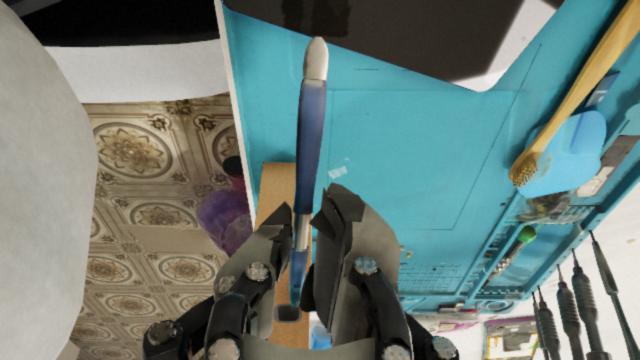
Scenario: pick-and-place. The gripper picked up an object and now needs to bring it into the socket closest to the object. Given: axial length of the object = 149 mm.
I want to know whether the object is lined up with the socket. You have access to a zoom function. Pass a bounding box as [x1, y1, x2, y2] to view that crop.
[230, 250, 330, 350]
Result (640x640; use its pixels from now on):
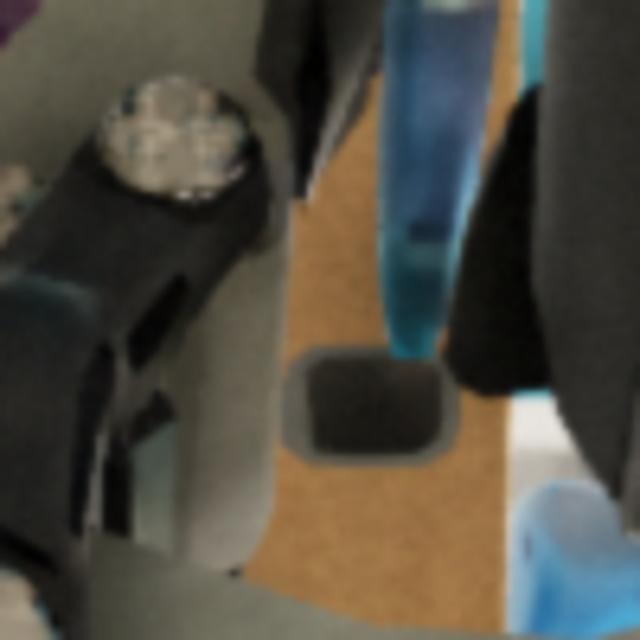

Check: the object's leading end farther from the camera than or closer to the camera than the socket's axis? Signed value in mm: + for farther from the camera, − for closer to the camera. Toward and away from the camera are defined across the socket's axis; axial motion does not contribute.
1
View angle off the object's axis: 32°
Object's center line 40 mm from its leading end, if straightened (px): (401, 119)
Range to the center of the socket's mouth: 24.0 cm

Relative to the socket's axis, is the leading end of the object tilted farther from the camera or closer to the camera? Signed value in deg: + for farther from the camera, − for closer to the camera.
-7

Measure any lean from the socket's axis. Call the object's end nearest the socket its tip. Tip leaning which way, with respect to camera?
Toward the camera.

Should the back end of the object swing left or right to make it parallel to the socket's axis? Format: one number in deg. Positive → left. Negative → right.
4

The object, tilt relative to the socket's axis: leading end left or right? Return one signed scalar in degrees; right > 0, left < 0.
-4
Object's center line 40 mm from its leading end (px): (438, 58)
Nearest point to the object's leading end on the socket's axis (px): (367, 369)
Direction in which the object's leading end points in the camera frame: [-0.09, 0.75, 0.65]
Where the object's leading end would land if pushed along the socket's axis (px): (414, 388)
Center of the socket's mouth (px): (370, 404)
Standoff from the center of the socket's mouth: 7 mm
